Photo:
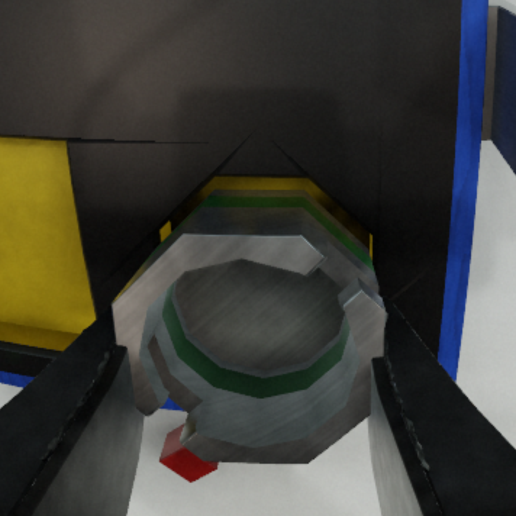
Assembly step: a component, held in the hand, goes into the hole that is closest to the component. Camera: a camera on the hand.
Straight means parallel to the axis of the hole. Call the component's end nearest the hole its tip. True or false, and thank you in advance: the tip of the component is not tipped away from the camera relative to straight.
False
